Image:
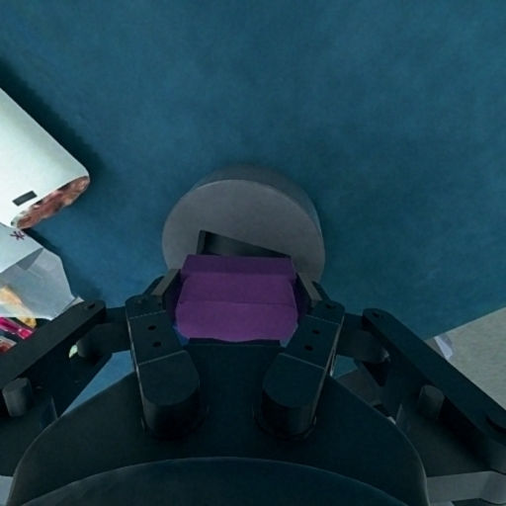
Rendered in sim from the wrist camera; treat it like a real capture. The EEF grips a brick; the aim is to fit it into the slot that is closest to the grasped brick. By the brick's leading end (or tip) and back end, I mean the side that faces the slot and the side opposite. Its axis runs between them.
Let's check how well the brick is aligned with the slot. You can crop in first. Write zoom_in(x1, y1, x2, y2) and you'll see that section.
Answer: zoom_in(190, 170, 360, 340)
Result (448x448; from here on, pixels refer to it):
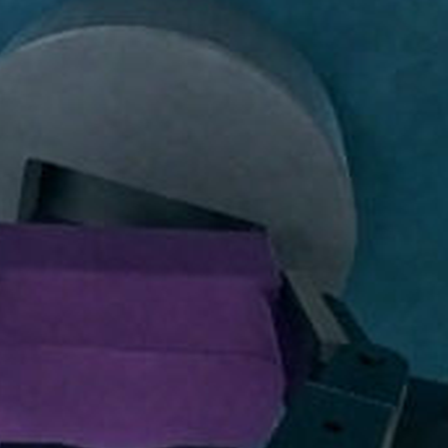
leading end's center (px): (129, 281)
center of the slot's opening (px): (134, 240)
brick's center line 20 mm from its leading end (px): (127, 338)
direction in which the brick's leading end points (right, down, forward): [-0.02, -0.55, 0.84]
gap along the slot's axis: 21 mm
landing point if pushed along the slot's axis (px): (142, 233)
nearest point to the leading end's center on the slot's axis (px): (120, 288)
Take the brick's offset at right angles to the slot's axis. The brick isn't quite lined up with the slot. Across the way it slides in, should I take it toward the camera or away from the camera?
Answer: away
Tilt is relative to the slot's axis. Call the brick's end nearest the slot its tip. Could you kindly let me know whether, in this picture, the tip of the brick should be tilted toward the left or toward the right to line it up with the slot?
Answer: The tip should be tilted toward the right.
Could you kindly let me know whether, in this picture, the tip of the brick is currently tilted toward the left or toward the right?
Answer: The tip is tilted toward the left.
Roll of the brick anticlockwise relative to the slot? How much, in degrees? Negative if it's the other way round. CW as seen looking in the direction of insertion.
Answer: 11
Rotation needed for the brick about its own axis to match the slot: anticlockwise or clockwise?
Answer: clockwise
